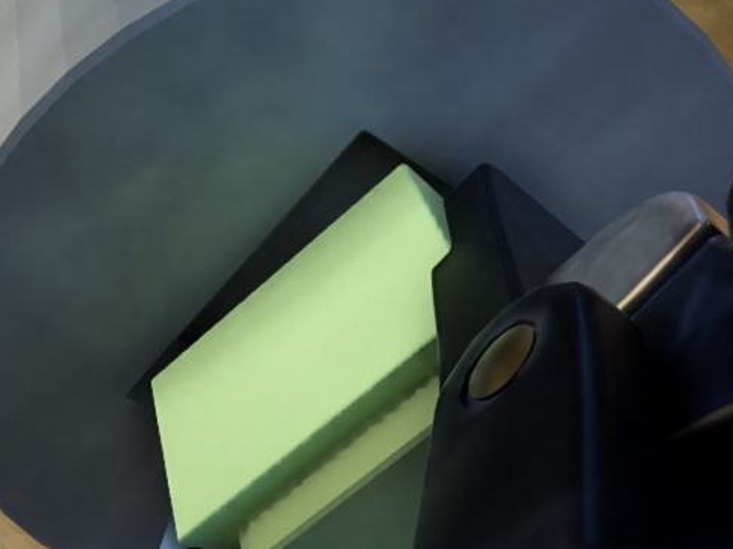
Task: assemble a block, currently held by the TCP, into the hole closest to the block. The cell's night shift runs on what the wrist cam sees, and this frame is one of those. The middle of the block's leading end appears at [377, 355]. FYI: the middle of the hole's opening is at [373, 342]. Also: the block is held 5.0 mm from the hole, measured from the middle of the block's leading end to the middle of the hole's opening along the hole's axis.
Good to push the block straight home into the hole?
No. Roll the block 8° counterclockwise, as seen from its rear end. Move the block 3.2 mm away from the camera. Then guide it straight in.
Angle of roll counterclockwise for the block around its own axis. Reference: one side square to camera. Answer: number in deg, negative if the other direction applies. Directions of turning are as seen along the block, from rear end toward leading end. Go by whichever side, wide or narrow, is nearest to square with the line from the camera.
23
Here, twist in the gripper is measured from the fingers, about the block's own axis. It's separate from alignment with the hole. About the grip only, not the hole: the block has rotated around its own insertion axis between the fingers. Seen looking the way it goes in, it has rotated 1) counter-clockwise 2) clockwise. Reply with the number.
2
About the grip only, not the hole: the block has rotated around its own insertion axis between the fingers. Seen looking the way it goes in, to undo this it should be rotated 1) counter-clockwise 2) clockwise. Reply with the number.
1
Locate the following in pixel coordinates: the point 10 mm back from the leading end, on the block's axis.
[407, 427]
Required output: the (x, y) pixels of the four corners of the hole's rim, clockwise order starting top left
[363, 127], [611, 291], [381, 505], [123, 396]
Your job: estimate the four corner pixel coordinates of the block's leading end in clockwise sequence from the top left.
[149, 380], [403, 160], [588, 331], [357, 508]
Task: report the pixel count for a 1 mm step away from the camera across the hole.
6.9
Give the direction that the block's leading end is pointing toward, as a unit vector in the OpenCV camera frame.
[-0.21, -0.58, 0.79]
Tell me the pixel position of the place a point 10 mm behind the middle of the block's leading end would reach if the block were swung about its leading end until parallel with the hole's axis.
[407, 427]
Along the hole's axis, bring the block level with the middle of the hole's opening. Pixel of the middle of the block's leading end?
[364, 322]
